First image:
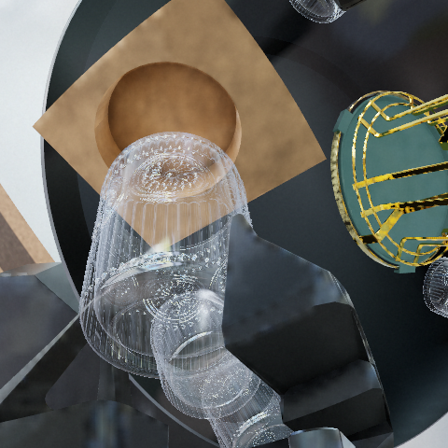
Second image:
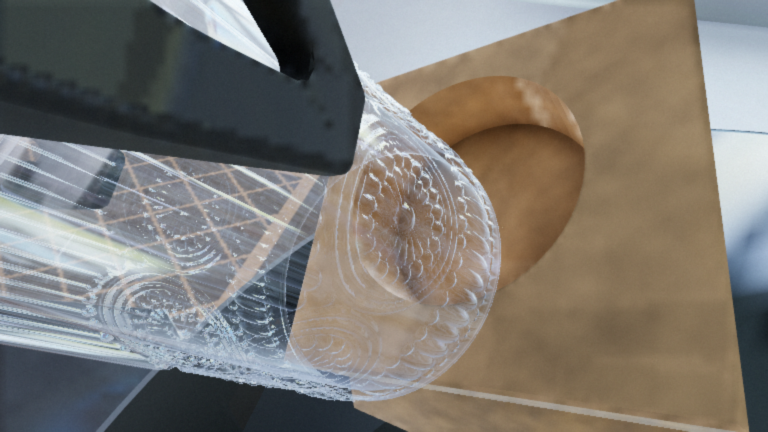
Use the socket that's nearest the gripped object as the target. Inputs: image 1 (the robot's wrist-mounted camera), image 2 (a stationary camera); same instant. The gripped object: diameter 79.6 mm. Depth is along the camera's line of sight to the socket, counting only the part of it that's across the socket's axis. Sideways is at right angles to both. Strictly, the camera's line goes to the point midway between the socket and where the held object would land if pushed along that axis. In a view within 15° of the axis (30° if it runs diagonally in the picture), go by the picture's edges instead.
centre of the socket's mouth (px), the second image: (450, 181)
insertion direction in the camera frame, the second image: [0.57, 0.40, 0.72]
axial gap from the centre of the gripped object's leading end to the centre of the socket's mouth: 7.5 mm
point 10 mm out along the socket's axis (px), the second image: (435, 166)
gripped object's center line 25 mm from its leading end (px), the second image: (325, 236)
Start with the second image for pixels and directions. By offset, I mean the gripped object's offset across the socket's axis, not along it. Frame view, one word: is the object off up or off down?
down
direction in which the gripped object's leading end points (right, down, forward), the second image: [0.53, 0.35, 0.77]
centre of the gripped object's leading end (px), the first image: (173, 196)
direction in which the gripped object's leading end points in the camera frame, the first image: [0.05, -0.65, 0.76]
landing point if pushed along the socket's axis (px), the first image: (174, 189)
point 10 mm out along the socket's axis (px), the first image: (164, 141)
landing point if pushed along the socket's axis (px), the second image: (390, 270)
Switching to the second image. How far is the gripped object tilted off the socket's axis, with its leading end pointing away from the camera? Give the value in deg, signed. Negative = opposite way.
5.0
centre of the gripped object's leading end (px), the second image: (376, 262)
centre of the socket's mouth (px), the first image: (166, 134)
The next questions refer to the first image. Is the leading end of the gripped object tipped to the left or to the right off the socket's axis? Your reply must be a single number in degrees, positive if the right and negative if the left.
-5.0
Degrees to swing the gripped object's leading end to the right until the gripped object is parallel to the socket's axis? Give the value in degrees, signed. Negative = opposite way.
5.0
